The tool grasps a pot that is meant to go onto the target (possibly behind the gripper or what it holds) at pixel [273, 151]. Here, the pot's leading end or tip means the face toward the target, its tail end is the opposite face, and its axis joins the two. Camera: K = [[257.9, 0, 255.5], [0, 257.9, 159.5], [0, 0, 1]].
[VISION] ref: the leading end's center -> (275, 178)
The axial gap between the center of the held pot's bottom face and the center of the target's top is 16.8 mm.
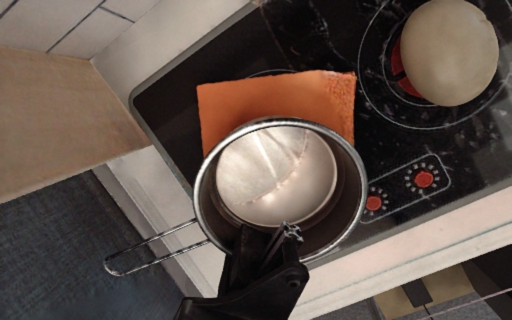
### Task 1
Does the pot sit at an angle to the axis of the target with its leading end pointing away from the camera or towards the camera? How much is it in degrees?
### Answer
Towards, 8°
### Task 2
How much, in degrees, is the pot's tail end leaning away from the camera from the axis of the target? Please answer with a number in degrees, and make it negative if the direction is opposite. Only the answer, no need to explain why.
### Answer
8
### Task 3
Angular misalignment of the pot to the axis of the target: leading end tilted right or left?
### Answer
Left
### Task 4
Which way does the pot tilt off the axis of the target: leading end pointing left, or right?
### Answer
Left
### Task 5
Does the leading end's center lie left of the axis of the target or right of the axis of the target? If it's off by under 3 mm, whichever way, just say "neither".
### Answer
Right
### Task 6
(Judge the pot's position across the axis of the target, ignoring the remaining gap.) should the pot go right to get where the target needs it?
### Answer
no
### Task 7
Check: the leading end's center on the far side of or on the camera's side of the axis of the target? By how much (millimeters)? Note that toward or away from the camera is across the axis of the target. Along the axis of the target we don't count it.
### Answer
Far side, 14.2 mm
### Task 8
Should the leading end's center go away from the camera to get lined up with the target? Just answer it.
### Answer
No
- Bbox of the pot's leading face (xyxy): [211, 116, 338, 229]
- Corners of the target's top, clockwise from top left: (193, 78), (355, 67), (349, 219), (209, 218)
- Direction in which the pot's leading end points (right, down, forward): [-0.03, -0.42, 0.90]
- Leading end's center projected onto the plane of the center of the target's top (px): (277, 171)
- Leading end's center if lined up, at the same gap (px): (272, 156)
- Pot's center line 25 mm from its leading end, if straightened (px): (273, 192)
